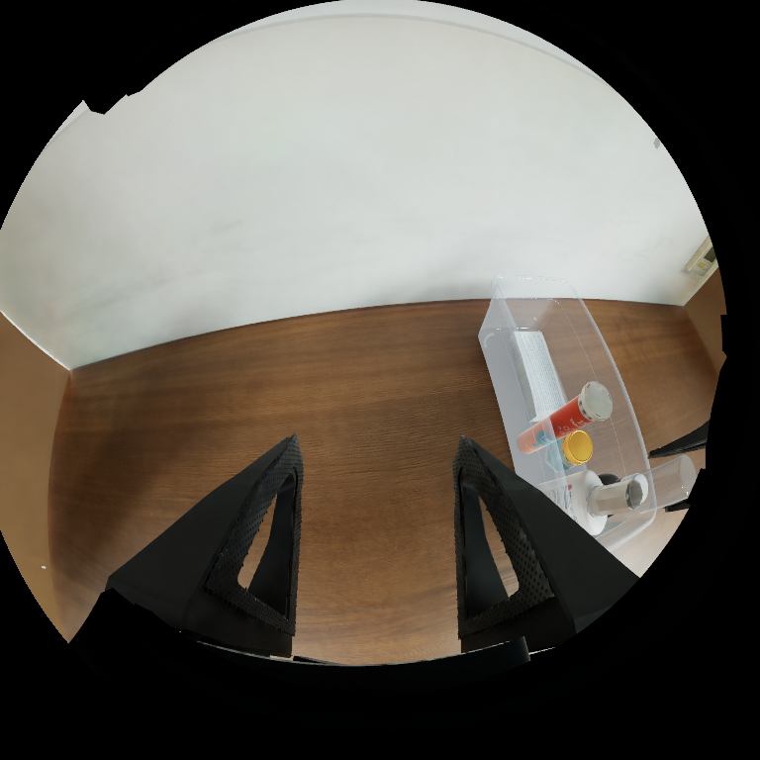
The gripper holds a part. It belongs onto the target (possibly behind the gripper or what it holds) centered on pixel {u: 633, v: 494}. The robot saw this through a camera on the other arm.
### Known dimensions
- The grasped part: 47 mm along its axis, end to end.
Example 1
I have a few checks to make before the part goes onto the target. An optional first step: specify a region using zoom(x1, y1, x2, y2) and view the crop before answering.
zoom(600, 430, 700, 530)
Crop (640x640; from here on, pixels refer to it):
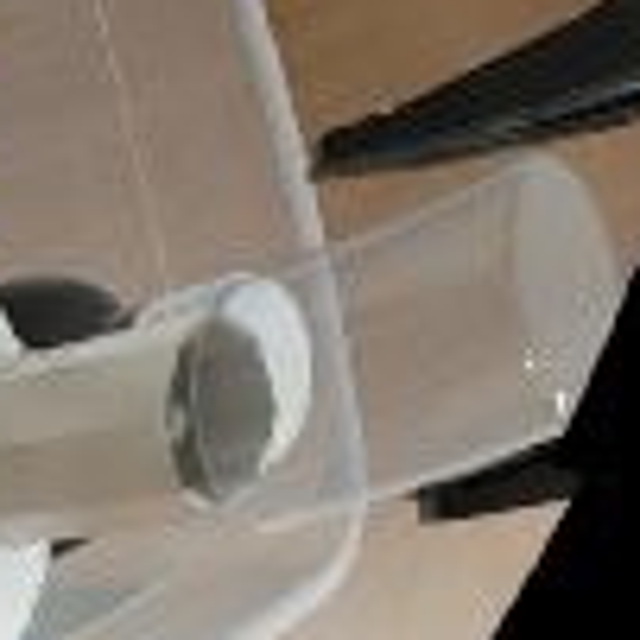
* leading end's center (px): (263, 404)
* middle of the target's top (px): (218, 412)
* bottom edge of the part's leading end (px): (277, 532)
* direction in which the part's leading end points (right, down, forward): [-0.08, 0.51, 0.85]
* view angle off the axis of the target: 51°
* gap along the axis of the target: 5.7 mm
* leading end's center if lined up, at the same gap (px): (251, 405)
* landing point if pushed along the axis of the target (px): (230, 411)
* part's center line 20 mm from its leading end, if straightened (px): (385, 375)
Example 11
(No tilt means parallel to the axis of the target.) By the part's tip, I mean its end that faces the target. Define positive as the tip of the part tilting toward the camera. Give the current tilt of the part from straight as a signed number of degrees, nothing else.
3
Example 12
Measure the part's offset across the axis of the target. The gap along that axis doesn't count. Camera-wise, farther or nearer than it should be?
Farther
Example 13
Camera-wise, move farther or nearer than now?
Nearer
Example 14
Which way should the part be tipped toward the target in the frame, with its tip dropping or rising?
rising
